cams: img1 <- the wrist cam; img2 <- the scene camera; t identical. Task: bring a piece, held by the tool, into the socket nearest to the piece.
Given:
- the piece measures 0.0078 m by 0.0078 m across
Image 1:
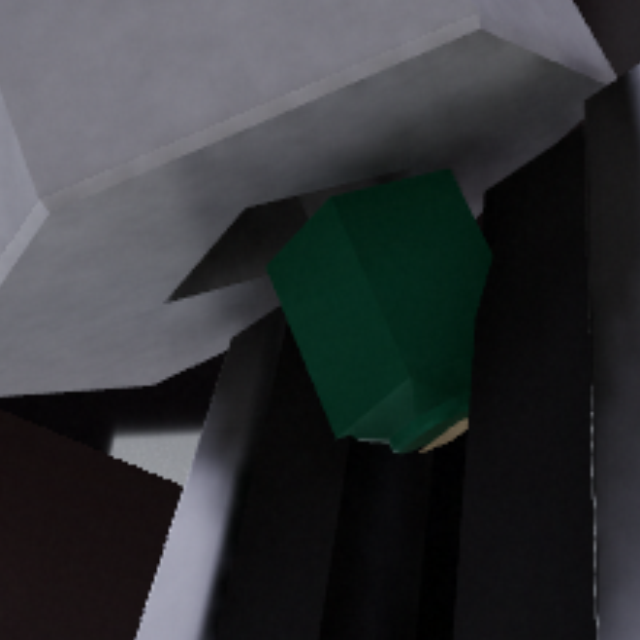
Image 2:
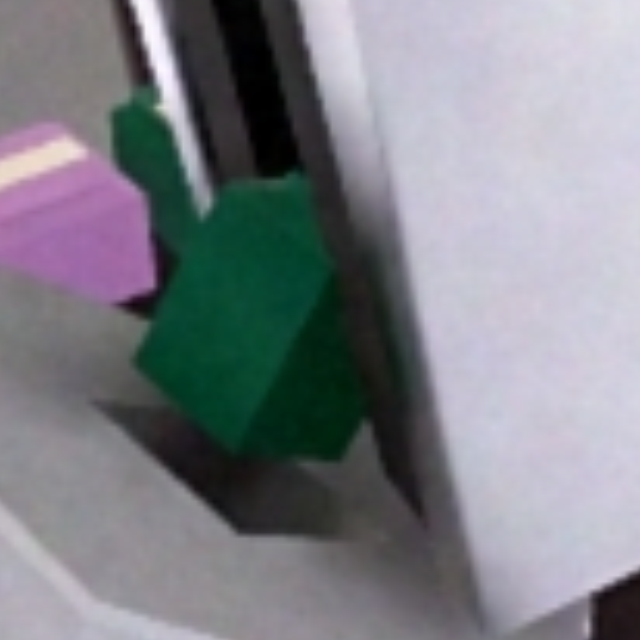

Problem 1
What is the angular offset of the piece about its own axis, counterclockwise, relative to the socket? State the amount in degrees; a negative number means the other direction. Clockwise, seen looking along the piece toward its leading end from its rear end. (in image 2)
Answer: 0

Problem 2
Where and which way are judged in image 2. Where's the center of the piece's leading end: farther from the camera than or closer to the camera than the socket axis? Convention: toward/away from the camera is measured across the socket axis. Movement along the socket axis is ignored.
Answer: Farther

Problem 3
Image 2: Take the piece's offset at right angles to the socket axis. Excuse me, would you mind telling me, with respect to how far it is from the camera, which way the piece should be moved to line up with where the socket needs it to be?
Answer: Nearer the camera

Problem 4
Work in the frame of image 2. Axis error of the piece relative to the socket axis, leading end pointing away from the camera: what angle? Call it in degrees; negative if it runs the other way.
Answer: 1

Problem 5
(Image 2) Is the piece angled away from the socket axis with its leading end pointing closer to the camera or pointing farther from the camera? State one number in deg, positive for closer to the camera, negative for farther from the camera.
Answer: -1

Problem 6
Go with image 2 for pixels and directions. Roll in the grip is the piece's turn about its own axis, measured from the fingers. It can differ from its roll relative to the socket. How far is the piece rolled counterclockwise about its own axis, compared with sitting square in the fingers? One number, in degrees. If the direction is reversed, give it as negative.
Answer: 21

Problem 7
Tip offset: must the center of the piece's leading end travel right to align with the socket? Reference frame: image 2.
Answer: Yes

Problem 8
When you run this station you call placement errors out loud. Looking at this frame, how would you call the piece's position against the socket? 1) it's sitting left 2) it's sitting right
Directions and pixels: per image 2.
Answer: 1
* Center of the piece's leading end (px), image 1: (357, 217)
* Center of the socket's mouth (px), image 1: (289, 235)
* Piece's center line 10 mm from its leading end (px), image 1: (438, 396)
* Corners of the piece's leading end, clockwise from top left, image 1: (330, 196), (450, 167), (381, 235), (265, 266)
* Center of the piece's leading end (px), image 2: (236, 413)
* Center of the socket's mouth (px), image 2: (242, 471)
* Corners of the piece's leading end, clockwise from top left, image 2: (129, 363), (238, 378), (340, 462), (233, 453)
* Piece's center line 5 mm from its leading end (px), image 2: (285, 322)
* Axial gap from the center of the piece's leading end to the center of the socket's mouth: 1.2 mm
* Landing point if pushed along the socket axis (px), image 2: (224, 434)
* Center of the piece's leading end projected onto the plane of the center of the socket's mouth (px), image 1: (348, 197)
